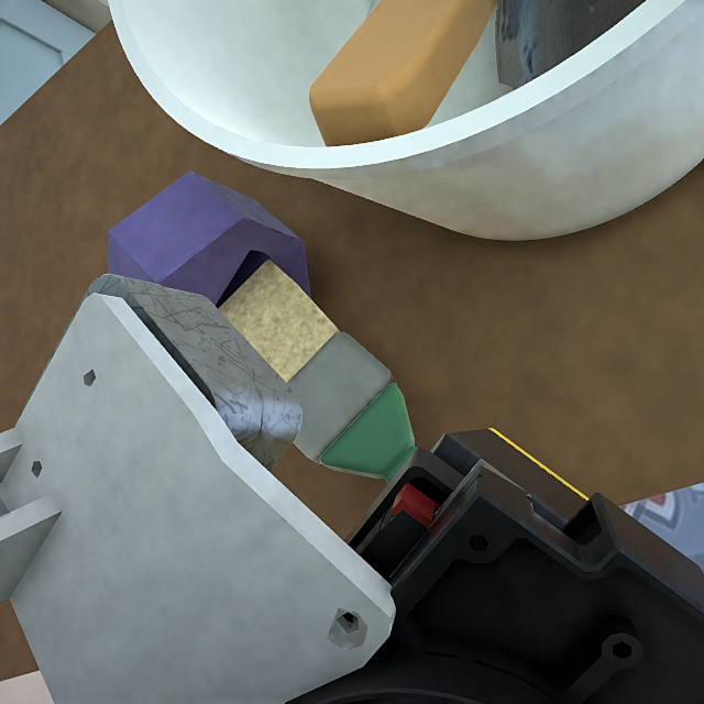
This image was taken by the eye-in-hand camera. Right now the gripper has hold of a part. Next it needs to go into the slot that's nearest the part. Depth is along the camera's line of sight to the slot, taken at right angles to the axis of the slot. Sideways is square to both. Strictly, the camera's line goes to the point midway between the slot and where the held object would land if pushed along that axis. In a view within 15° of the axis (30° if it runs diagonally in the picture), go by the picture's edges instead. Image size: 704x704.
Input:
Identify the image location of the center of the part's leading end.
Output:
[231, 301]

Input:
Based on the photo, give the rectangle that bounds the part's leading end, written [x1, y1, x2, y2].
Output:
[187, 257, 273, 344]

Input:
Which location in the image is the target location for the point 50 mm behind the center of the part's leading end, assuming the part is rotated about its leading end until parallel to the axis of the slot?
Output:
[311, 381]

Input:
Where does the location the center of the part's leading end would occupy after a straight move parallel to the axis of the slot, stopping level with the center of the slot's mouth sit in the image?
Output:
[230, 300]

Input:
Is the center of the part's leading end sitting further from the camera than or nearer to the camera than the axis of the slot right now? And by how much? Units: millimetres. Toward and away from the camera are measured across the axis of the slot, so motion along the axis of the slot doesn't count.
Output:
Nearer, 1 mm

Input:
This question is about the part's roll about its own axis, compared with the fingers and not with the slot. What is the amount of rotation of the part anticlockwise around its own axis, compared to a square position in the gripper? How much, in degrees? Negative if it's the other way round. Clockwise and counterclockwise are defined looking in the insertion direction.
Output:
-22

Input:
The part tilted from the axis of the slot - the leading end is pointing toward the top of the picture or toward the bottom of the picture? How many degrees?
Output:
Down, 1°

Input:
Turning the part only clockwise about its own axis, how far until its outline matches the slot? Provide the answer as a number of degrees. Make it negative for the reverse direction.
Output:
-21

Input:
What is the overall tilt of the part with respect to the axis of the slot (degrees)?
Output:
1°
